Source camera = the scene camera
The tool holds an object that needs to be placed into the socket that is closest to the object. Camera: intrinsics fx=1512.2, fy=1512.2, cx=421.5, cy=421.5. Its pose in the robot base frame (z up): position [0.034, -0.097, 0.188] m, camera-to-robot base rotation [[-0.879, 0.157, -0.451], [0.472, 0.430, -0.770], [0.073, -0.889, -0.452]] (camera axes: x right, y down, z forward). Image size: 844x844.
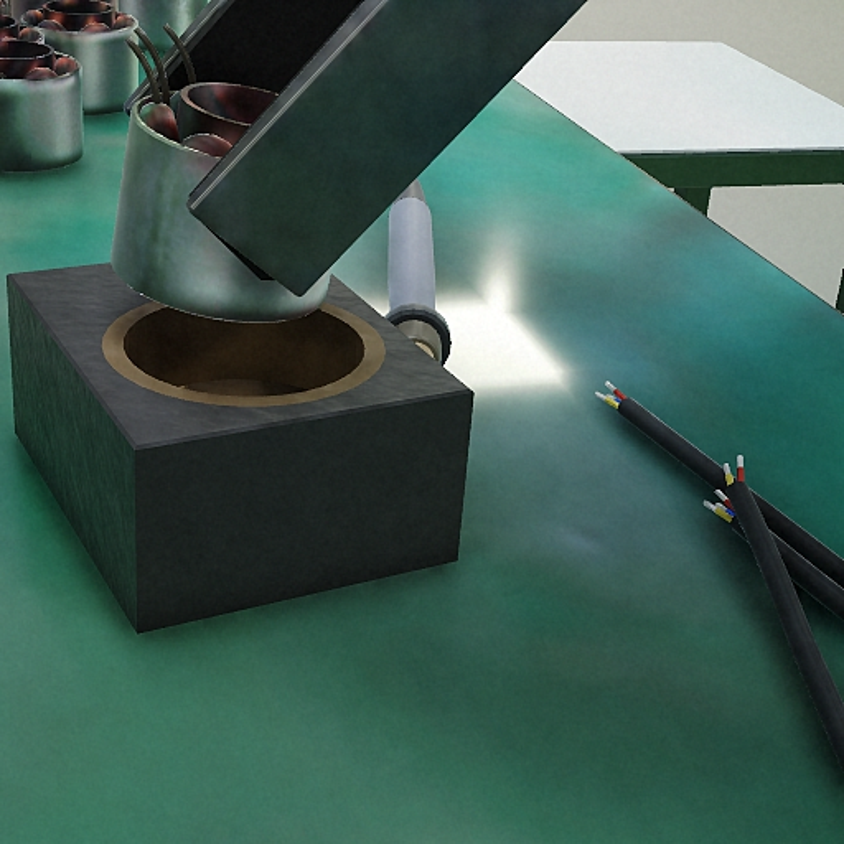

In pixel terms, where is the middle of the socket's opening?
x=245, y=343

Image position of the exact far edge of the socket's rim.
x=245, y=297

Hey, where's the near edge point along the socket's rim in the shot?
x=245, y=396

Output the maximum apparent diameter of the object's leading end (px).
219

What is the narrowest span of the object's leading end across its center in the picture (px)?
83

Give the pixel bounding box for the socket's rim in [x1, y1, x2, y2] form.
[123, 297, 365, 396]

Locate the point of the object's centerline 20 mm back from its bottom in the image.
x=235, y=186

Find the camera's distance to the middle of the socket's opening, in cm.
31.5 cm

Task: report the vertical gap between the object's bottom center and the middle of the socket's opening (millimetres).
11.0

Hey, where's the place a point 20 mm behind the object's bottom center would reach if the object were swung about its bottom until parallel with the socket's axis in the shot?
x=220, y=183

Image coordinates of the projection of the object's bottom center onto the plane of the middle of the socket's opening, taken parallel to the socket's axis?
x=218, y=324

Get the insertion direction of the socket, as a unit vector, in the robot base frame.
[0.00, 0.00, -1.00]

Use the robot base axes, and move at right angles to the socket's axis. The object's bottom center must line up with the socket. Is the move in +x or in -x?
-x

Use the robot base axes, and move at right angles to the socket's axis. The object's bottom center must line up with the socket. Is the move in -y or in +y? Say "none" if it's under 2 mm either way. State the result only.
+y

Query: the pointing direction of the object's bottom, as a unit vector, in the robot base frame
[0.13, -0.07, -0.99]

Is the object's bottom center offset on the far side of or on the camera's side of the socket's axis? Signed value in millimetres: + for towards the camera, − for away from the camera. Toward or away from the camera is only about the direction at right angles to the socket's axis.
-9.5

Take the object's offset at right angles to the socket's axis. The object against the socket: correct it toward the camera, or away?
toward the camera

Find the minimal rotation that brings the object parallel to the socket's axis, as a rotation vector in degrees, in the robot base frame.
[4, 7, 0]

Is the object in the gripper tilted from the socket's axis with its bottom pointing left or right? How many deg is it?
8 degrees left
